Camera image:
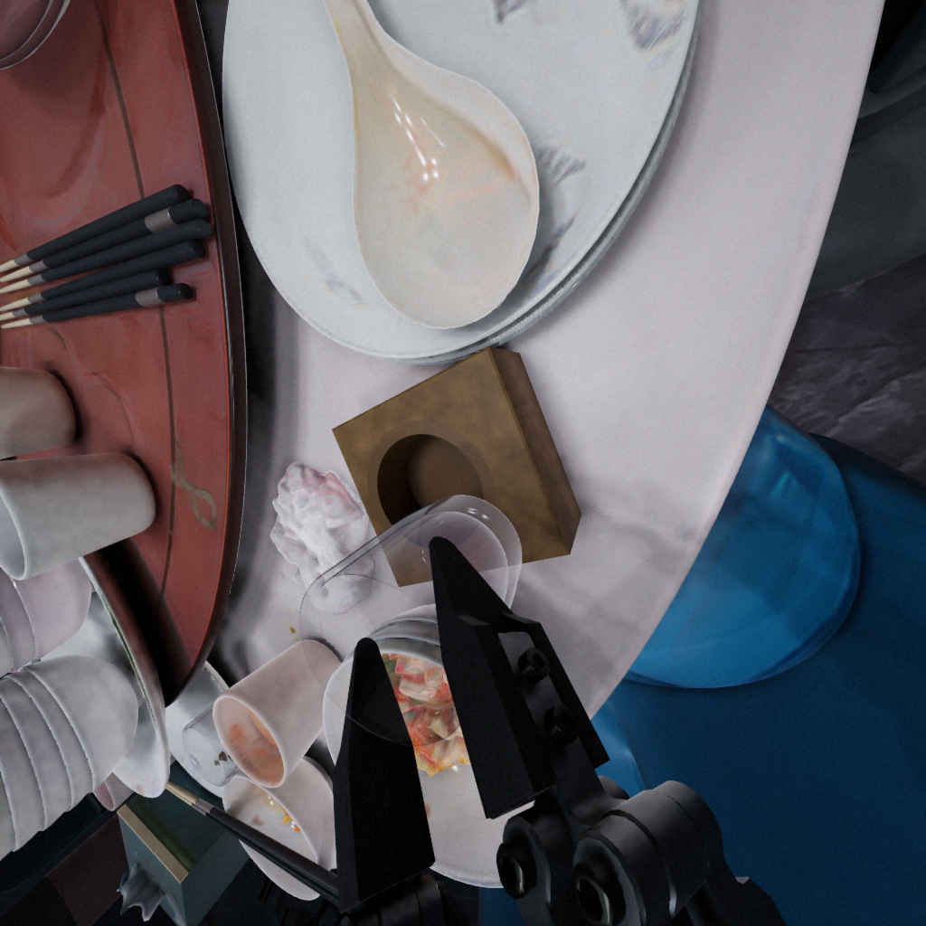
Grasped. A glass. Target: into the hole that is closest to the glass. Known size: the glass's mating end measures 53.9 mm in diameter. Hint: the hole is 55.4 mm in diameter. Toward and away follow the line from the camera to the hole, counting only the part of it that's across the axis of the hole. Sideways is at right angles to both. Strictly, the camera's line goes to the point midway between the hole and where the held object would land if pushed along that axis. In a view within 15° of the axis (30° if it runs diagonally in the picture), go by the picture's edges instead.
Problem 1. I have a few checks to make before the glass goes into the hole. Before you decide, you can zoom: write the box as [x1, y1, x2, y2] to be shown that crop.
[310, 340, 710, 740]
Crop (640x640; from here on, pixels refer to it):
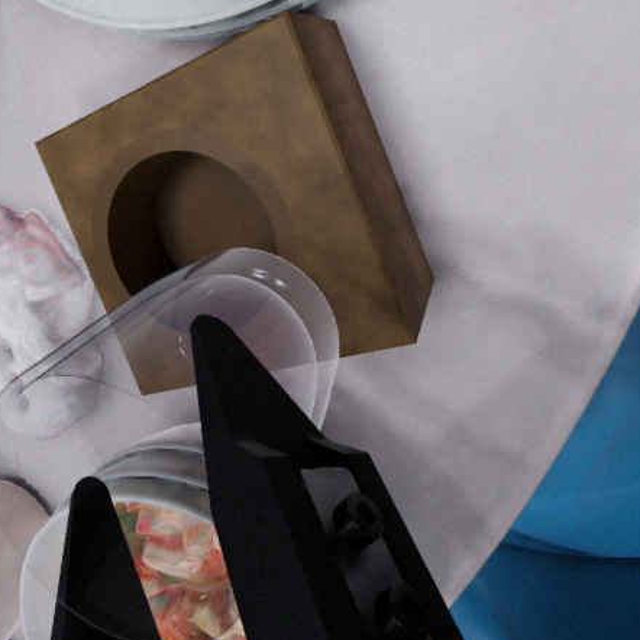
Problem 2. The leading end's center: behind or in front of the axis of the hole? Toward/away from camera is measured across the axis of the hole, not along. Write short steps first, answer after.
Leading end at (253, 330), hole at (186, 246)
Gap along the axis ≈ 1.9 mm
Pushed straight in, it lands at (256, 327)
Its miss has a component of 3.2 px toward the viewer
Scale that way ≈ 2.93 px/mm
Offset = 3.2 / 2.93 = 1.1 mm
Final answer: In front
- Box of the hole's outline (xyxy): [107, 151, 277, 336]
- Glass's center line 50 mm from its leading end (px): (160, 443)
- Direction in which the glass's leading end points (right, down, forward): [0.38, -0.23, 0.89]
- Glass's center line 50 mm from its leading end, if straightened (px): (155, 440)
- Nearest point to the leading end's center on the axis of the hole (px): (183, 248)
